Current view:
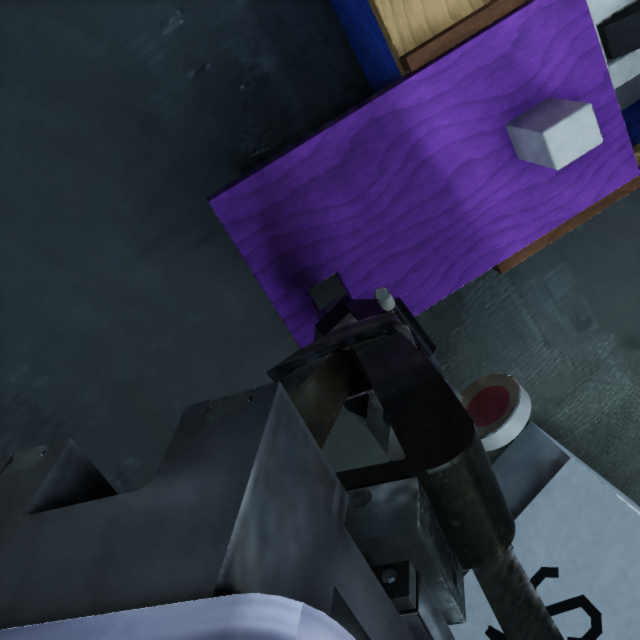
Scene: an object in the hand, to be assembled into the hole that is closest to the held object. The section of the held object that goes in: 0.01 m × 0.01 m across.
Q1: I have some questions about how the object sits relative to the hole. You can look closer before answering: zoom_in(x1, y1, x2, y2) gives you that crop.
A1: zoom_in(270, 230, 410, 370)
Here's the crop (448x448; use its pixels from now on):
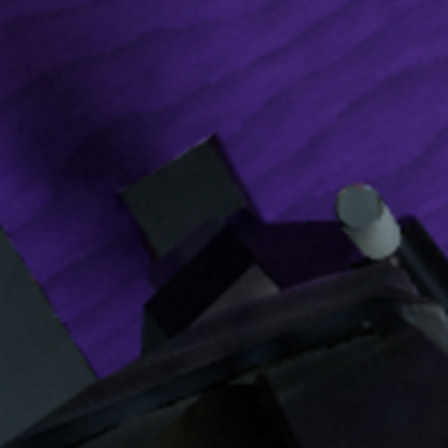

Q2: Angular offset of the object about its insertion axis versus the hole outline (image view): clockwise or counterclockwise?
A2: counterclockwise

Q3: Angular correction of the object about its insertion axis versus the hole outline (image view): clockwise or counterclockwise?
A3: clockwise

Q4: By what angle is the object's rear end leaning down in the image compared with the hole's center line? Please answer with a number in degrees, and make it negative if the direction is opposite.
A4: 0

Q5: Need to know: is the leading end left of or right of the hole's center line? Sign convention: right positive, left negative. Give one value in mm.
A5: 0.2

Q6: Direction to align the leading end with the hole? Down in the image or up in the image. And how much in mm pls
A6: up, 5.4 mm

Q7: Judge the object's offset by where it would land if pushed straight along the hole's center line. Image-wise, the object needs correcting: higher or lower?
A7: Higher

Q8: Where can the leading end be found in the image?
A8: (199, 263)

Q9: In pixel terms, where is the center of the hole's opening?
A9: (193, 209)

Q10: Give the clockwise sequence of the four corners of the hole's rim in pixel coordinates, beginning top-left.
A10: (119, 194), (215, 135), (264, 223), (171, 281)

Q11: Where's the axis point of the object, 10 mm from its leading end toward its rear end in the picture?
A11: (227, 297)

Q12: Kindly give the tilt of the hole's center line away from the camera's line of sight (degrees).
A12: 25°

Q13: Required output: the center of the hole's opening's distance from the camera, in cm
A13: 24.2 cm

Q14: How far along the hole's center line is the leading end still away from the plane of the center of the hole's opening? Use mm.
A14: 1.9 mm

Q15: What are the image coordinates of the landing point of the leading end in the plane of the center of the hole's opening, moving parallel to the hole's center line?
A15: (194, 257)

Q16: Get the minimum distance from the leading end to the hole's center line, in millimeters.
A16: 5.4 mm
